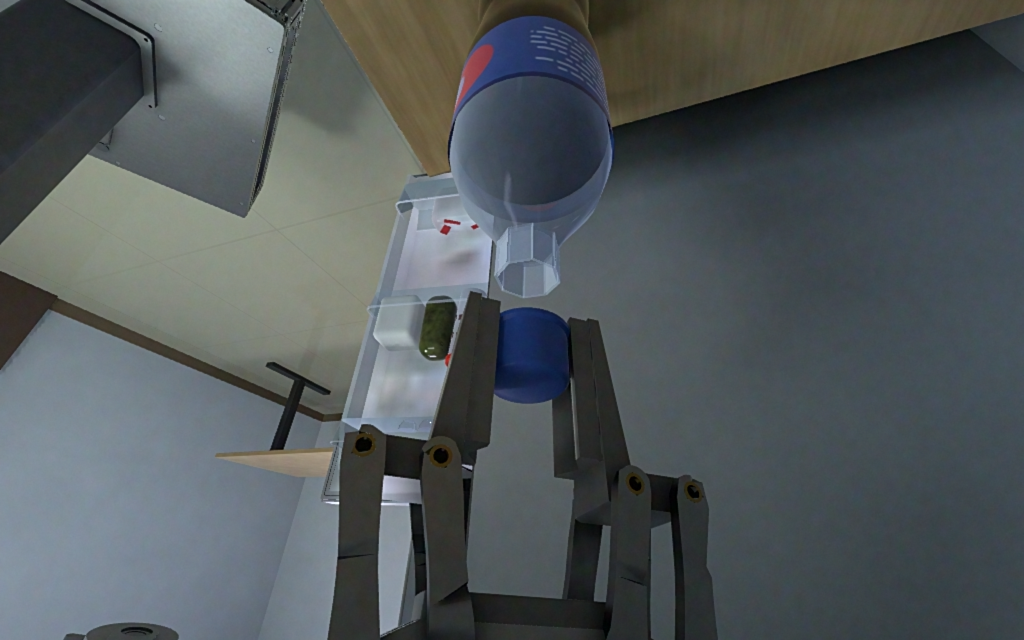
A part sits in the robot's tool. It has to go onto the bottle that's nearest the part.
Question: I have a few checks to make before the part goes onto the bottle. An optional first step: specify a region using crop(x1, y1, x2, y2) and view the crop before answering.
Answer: crop(400, 200, 640, 440)
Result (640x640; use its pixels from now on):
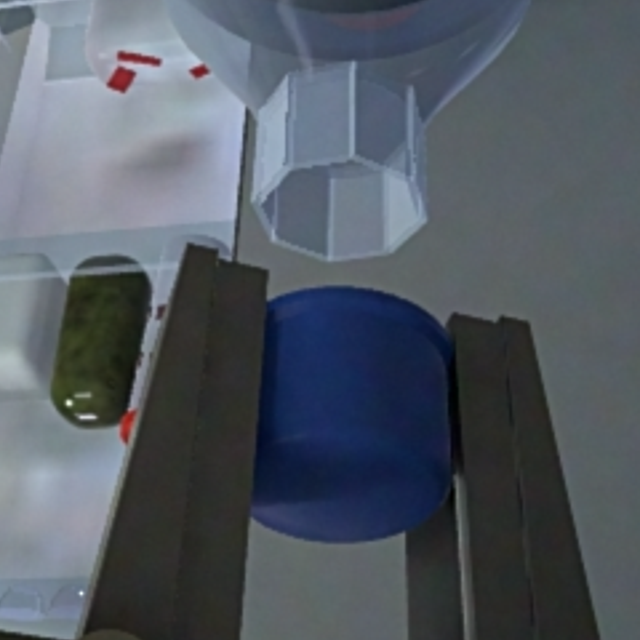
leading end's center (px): (339, 360)
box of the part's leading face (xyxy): [226, 286, 454, 423]
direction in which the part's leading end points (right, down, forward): [0.04, -0.78, 0.63]
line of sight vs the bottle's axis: 53°
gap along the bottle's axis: 24.6 mm
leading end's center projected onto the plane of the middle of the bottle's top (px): (342, 227)
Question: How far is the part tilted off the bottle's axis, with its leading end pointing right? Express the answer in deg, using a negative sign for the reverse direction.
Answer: 0
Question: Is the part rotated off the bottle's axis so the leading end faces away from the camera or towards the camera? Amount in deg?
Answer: away, 8°
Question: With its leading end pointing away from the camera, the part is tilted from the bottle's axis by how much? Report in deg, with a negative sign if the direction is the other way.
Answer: 8
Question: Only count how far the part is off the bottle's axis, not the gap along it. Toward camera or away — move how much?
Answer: 3.9 mm toward the camera.
